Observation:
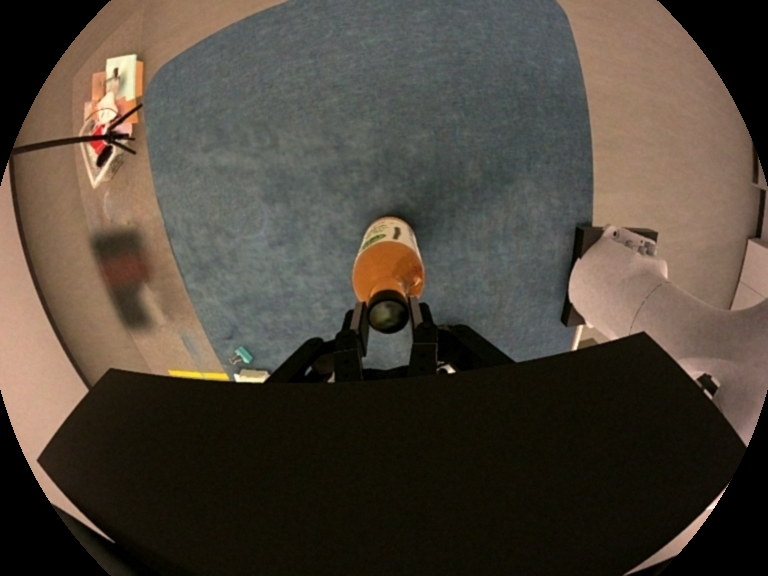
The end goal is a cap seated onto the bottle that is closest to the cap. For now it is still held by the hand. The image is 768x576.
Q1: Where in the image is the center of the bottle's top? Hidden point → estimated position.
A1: (387, 303)

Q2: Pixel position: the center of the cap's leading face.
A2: (387, 307)

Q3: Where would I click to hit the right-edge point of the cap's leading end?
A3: (408, 307)

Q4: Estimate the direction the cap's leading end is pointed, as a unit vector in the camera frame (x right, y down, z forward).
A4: [0.03, -0.43, 0.90]

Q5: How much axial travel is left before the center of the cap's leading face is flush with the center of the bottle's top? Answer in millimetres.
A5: 1.9 mm

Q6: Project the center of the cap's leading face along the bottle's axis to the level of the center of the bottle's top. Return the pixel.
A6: (387, 305)

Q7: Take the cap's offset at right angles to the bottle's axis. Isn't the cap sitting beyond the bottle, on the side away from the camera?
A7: Yes

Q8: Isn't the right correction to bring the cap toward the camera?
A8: Yes

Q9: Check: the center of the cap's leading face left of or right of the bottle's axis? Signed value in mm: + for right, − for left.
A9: 0.4
